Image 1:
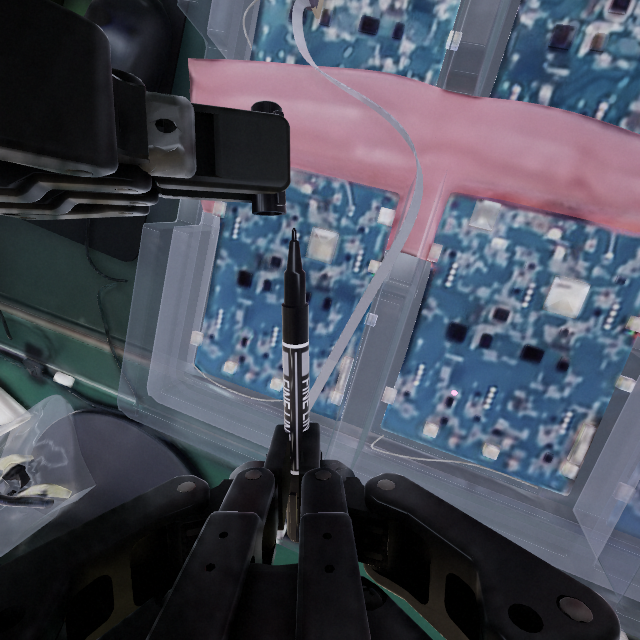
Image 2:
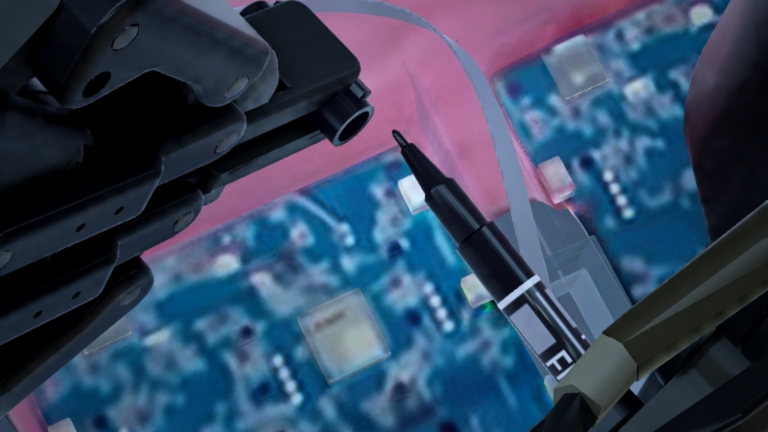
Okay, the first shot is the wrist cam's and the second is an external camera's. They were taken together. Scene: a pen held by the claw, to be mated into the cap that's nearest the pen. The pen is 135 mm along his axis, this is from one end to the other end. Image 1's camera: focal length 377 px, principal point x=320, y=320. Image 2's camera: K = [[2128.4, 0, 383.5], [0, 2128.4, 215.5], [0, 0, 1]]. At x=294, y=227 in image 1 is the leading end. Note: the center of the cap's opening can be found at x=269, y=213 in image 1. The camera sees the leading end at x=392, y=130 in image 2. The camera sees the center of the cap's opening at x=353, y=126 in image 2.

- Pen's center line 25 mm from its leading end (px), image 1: x=294, y=300
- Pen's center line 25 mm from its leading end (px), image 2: x=469, y=229
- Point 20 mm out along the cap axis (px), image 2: x=420, y=197
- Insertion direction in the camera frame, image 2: [-0.66, -0.70, 0.27]
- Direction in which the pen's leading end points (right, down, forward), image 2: [-0.61, -0.79, 0.10]
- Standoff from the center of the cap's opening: 4.1 mm
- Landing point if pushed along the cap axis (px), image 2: x=379, y=115
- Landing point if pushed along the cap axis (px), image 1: x=294, y=214
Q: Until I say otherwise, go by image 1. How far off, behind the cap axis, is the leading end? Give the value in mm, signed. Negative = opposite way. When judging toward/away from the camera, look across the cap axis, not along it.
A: 2.4
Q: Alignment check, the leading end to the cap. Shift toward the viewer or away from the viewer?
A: Toward
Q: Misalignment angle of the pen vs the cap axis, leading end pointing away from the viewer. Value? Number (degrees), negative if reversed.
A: -12
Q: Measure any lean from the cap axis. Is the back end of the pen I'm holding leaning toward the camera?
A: No.
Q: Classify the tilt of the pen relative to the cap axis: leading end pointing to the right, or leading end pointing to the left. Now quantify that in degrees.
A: 1° left
